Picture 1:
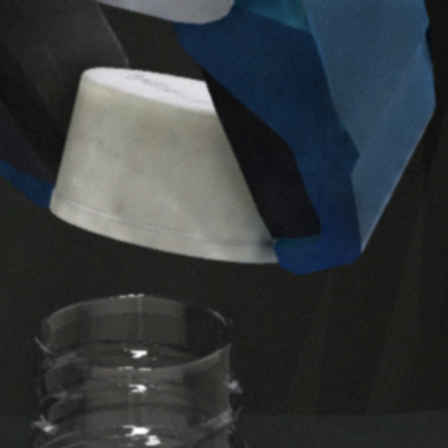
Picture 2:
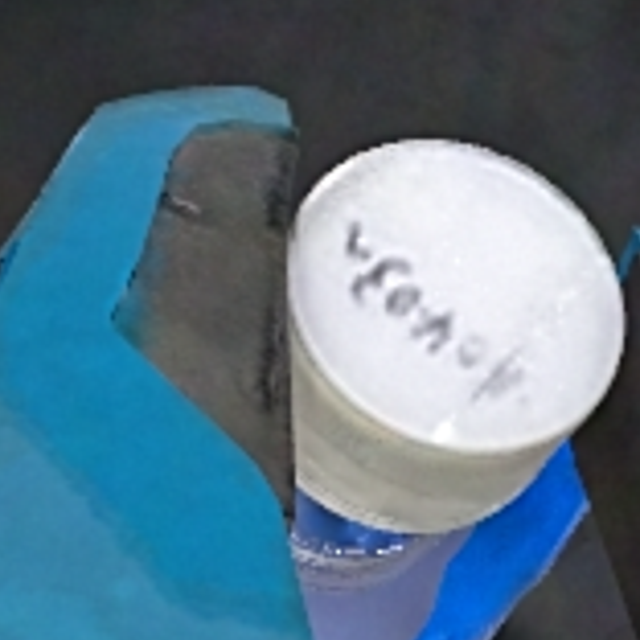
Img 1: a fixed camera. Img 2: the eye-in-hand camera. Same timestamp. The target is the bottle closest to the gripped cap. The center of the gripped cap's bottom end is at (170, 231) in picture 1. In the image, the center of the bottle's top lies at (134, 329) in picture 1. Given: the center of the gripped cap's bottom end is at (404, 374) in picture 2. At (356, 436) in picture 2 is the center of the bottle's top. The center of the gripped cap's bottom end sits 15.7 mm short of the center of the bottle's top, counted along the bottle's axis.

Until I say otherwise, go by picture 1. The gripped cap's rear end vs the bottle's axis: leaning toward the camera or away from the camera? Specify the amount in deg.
Away, 11°
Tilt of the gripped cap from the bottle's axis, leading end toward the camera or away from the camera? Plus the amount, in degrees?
Toward, 11°
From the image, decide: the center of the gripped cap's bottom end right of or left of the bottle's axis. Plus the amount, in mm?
Right, 6 mm
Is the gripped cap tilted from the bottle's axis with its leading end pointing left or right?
Left
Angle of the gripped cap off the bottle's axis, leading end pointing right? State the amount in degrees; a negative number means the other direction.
-12
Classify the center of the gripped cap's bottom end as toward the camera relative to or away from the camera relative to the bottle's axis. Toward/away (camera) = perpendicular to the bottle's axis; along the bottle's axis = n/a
Away
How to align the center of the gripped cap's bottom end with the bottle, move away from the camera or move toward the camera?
Toward
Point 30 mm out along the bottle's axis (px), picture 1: (132, 158)
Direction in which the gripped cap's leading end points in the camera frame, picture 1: [-0.20, 0.95, 0.22]
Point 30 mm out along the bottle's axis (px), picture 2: (382, 401)
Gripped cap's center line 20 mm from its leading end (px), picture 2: (452, 299)
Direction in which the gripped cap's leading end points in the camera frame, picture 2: [-0.28, 0.47, 0.84]
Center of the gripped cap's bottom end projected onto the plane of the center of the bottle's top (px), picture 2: (389, 395)
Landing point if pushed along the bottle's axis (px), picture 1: (170, 319)
